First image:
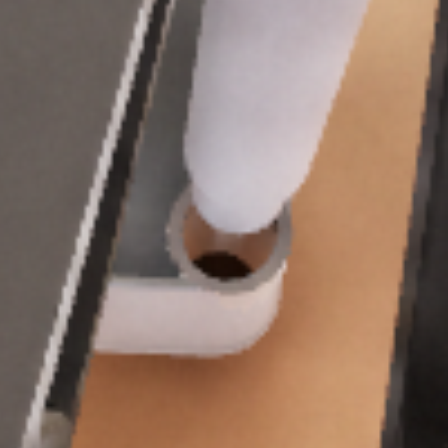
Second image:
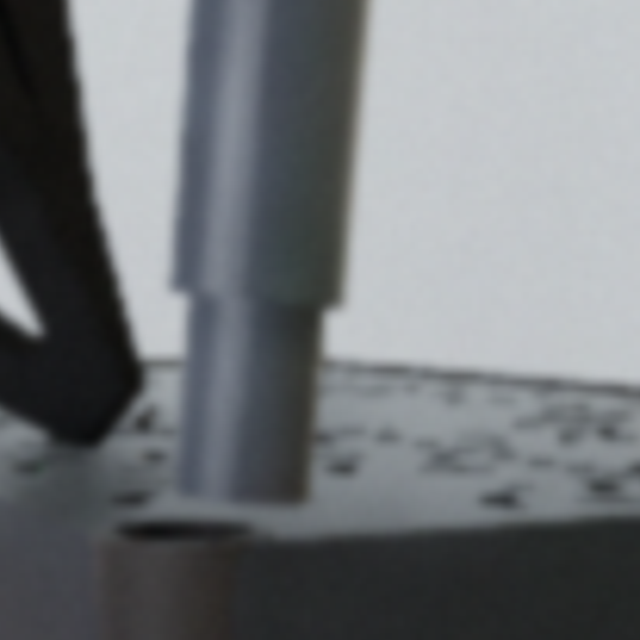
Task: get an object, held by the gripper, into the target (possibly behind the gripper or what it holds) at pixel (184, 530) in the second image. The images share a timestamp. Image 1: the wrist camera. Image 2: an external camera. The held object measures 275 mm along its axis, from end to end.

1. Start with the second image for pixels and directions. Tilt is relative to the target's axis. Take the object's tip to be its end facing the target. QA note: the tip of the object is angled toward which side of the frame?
Left
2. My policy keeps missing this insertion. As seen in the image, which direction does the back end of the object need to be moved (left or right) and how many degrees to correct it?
Left, 5 degrees
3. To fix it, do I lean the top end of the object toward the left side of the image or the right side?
Left side
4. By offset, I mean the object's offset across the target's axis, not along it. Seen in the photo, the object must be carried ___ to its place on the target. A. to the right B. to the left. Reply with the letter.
B
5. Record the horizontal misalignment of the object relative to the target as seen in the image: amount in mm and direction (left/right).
5.3 mm right
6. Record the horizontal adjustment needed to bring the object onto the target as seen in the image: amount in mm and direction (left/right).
5.3 mm left
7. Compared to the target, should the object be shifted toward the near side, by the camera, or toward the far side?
Toward the near side, 1.5 mm.
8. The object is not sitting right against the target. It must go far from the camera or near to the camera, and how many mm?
Near to the camera, by 1.5 mm.
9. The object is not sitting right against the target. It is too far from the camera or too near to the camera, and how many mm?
Too far from the camera, by 1.5 mm.
